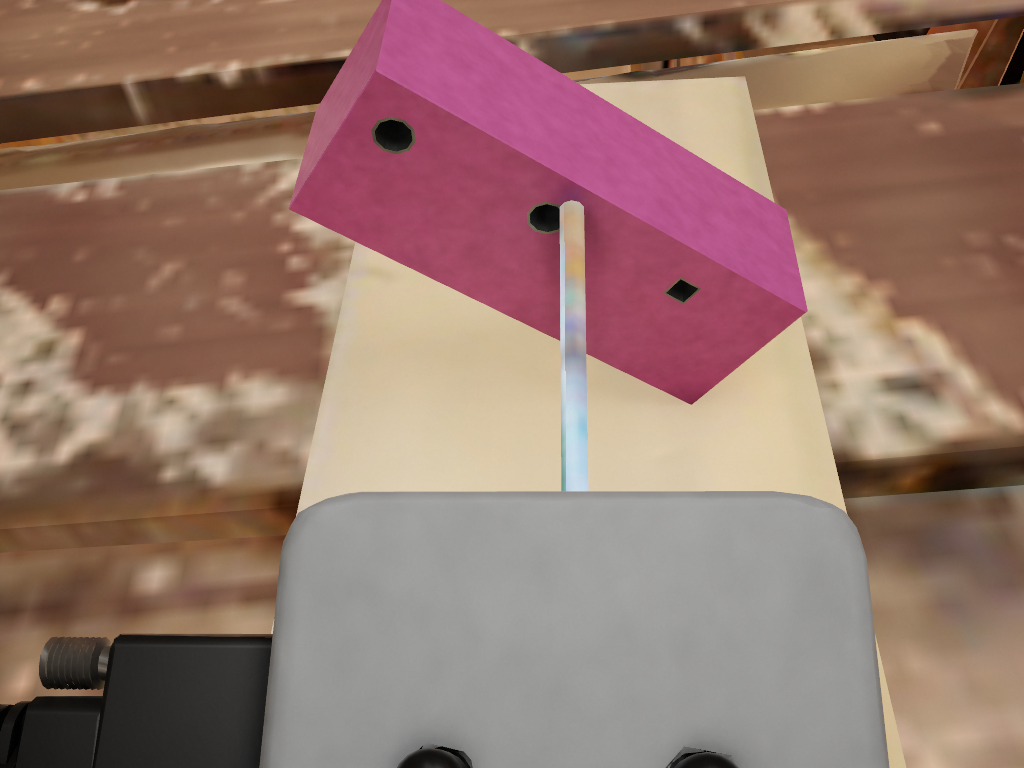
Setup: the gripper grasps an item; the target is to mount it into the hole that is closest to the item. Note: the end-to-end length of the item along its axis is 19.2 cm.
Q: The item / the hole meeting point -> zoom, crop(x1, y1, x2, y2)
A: crop(480, 120, 640, 280)
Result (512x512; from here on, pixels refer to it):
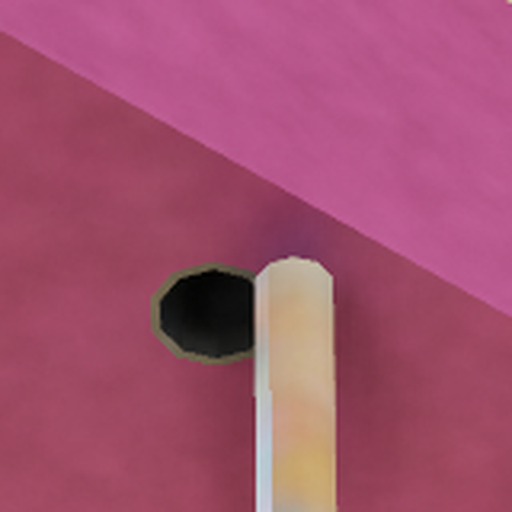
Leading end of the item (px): (293, 272)
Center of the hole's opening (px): (214, 314)
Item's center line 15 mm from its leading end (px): (295, 408)
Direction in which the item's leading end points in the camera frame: [0.03, -0.81, 0.58]
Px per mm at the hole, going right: 12.1
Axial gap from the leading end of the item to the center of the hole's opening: 1.3 mm
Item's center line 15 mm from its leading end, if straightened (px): (293, 394)
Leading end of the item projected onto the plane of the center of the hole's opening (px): (293, 262)
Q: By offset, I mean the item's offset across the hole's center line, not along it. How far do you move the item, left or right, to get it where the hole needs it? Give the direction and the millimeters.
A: 6.4 mm left
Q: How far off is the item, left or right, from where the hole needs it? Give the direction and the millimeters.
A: 6.4 mm right
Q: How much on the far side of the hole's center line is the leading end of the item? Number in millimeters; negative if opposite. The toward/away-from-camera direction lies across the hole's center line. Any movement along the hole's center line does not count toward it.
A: -5.5
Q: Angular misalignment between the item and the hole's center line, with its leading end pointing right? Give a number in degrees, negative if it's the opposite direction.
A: -1
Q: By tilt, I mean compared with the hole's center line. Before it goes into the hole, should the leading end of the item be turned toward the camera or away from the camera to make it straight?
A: away
